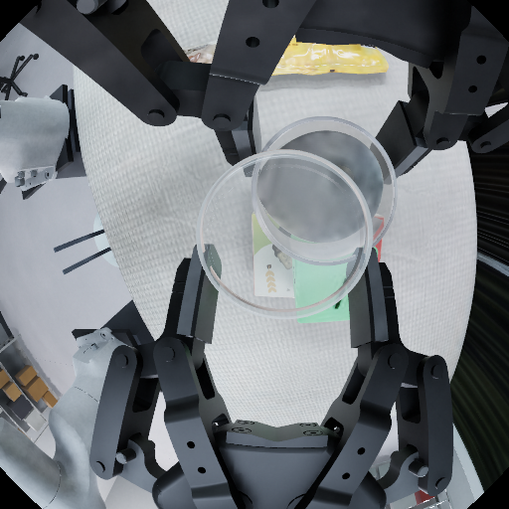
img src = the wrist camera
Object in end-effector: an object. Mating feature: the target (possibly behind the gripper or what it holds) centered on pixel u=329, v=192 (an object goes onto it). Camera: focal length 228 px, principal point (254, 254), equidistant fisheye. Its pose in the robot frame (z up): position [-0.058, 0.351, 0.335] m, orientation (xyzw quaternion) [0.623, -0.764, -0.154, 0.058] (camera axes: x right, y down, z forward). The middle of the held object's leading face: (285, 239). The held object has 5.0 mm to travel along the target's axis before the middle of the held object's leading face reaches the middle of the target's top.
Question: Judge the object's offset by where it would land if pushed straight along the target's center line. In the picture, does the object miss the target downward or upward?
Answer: It misses downward in the picture.

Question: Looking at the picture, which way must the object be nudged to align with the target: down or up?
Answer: Up

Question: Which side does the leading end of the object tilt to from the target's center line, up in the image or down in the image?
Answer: up

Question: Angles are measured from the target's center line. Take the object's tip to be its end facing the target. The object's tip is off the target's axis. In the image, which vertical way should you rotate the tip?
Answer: Down

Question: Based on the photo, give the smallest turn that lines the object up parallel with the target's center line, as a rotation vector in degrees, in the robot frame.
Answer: [0, 4, 0]

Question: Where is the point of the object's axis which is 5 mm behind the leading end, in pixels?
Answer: (285, 243)

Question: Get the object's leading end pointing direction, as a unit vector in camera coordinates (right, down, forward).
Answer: [0.09, -0.38, 0.92]

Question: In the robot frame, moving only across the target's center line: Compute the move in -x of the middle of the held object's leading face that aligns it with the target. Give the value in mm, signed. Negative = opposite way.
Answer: -13.5

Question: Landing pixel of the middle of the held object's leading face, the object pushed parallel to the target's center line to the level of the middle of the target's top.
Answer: (284, 236)

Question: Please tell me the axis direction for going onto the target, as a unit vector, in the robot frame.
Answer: [0.00, 0.00, -1.00]

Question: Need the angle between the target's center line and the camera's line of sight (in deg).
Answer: 13

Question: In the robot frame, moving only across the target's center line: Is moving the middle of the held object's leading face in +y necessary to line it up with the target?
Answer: no
